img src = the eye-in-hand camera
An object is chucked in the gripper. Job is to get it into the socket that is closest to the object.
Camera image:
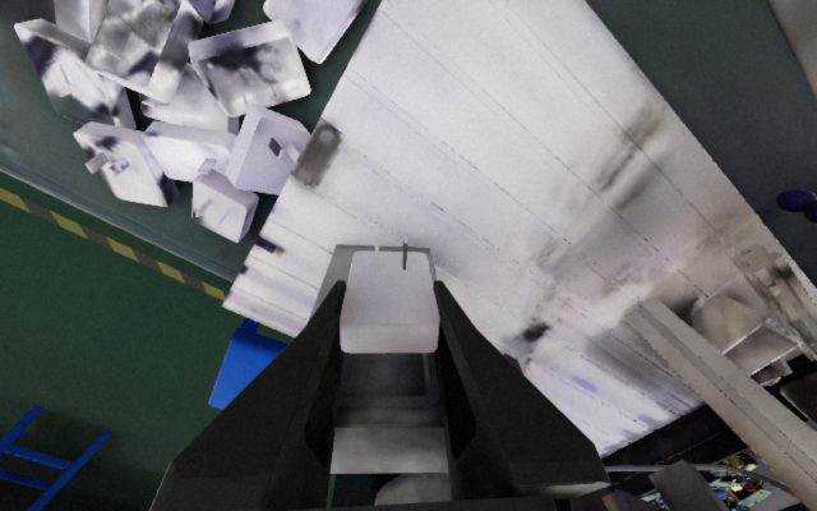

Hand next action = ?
Shift the object 2.5 mm left and 2.2 mm closer to the camera. Then push it straight in.

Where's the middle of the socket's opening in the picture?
x=383, y=341

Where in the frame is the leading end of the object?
x=389, y=307

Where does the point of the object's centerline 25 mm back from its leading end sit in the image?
x=391, y=260

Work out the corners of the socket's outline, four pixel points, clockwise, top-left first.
x=348, y=301, x=421, y=304, x=431, y=396, x=327, y=395

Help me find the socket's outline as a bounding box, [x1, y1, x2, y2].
[327, 301, 431, 396]

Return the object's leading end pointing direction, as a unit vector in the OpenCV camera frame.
[-0.06, 0.86, 0.51]

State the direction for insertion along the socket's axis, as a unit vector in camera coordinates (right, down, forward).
[-0.07, 0.86, 0.50]

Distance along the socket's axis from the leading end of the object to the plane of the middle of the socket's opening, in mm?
19.6 mm

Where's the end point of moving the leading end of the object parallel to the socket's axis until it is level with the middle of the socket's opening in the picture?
x=388, y=338

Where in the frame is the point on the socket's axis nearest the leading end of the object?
x=384, y=310

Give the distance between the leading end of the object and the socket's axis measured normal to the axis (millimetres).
3.3 mm

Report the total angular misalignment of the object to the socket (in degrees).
1°
